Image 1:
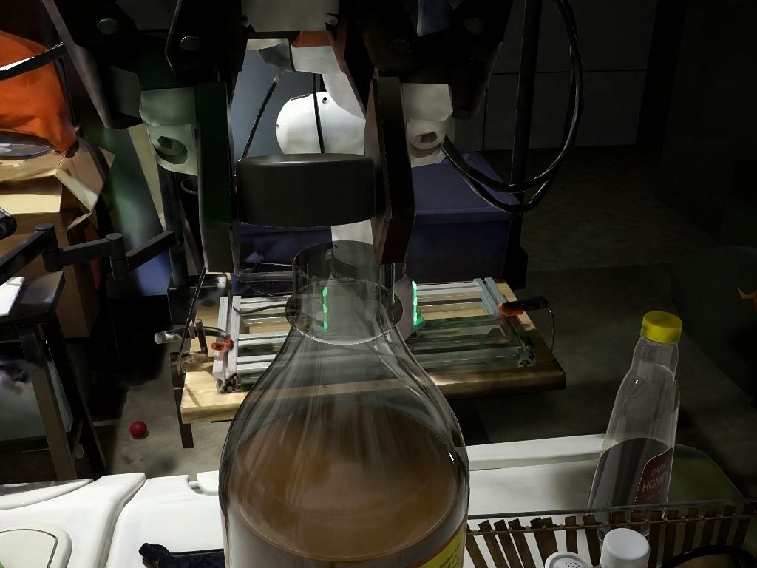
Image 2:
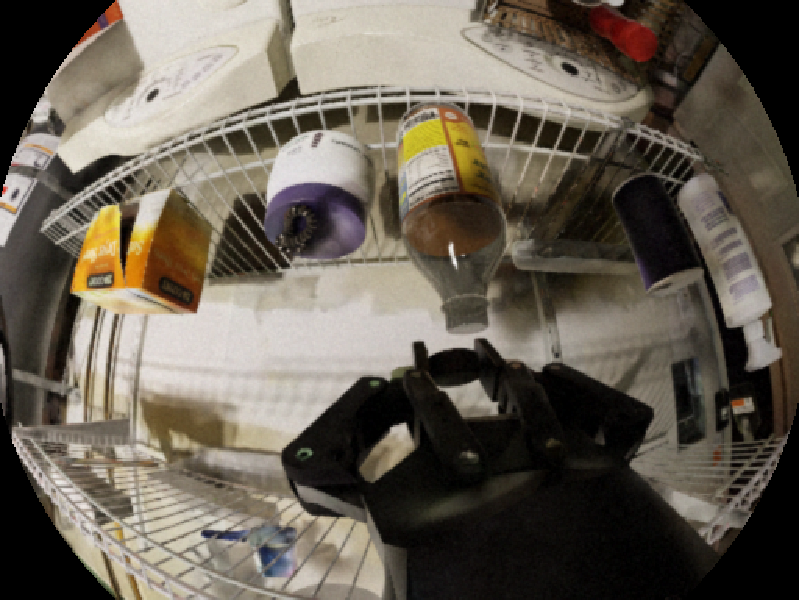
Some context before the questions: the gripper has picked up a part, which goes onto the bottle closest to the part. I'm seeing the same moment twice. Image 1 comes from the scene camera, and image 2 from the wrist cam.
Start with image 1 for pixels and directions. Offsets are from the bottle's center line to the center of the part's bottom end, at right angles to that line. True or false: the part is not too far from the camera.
True
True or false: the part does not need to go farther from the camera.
False
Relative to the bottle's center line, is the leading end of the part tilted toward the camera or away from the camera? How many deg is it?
12° toward
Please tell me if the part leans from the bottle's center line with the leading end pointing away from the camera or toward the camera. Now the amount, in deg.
12° toward
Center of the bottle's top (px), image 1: (342, 258)
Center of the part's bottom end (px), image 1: (307, 216)
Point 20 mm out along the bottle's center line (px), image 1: (341, 178)
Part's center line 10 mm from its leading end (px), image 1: (305, 170)
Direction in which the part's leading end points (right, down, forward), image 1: [0.02, 0.97, 0.24]
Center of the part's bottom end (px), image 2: (452, 358)
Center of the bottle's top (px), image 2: (467, 330)
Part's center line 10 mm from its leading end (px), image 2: (454, 375)
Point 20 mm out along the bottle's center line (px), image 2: (470, 365)
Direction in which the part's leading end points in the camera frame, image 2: [-0.04, -0.83, 0.56]
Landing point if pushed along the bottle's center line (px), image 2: (450, 334)
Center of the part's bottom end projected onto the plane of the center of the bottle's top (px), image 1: (310, 275)
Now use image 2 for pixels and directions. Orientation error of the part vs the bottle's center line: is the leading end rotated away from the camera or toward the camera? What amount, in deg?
12° away
